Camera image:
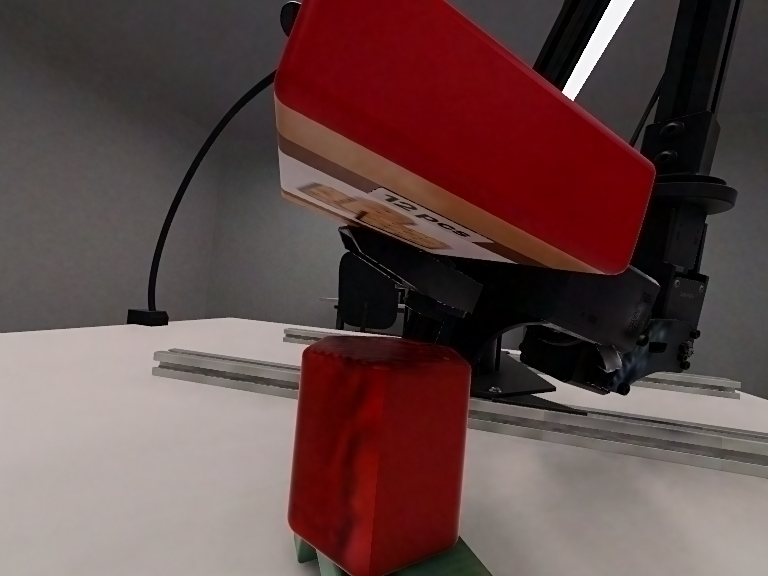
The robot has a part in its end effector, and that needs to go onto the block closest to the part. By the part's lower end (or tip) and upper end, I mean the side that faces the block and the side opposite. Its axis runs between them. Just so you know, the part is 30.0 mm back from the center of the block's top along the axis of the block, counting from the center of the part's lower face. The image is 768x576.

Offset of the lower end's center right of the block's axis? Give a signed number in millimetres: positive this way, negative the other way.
-3
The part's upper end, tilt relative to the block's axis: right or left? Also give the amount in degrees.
16° right
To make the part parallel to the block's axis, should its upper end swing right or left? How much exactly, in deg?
16° left
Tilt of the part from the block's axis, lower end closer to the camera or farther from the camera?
farther
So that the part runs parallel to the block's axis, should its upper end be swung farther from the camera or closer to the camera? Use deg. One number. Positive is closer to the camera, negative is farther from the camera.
-4
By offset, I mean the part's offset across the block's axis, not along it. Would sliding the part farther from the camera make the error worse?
No
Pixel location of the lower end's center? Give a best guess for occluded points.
(385, 223)
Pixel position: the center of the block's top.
(386, 346)
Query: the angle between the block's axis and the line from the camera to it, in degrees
80
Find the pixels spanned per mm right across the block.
3.8
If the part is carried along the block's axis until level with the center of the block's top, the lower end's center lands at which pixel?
(374, 353)
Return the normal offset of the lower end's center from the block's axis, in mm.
11
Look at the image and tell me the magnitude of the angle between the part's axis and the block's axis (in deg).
16
